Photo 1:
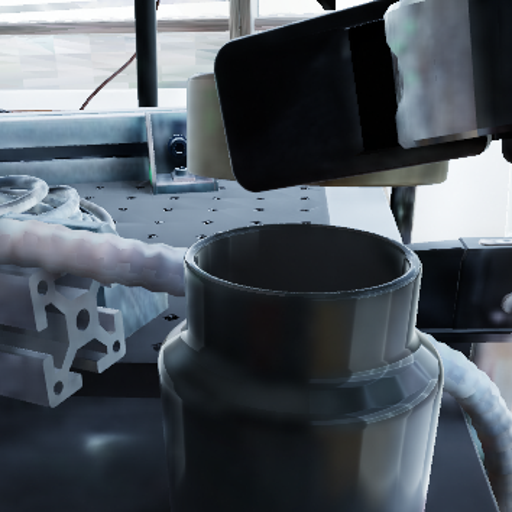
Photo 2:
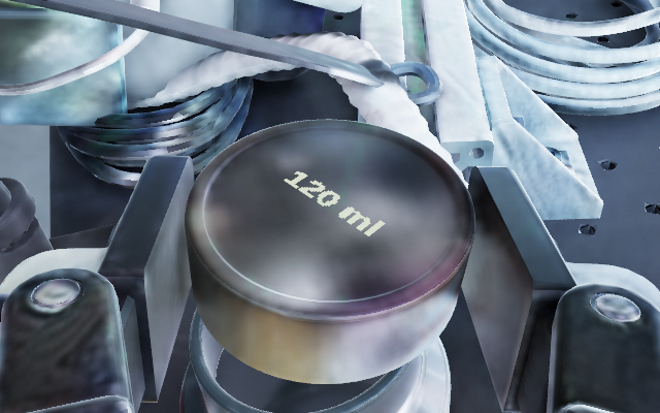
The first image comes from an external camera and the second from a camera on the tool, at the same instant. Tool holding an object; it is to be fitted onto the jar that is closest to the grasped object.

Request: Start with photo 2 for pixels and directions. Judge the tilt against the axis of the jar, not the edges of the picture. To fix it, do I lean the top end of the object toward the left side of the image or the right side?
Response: Left side
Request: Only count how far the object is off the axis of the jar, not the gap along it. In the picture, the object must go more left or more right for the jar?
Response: More left
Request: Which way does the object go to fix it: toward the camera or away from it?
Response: Away from the camera, 1.1 mm.
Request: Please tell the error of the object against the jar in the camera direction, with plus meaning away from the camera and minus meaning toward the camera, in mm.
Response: -1.1 mm
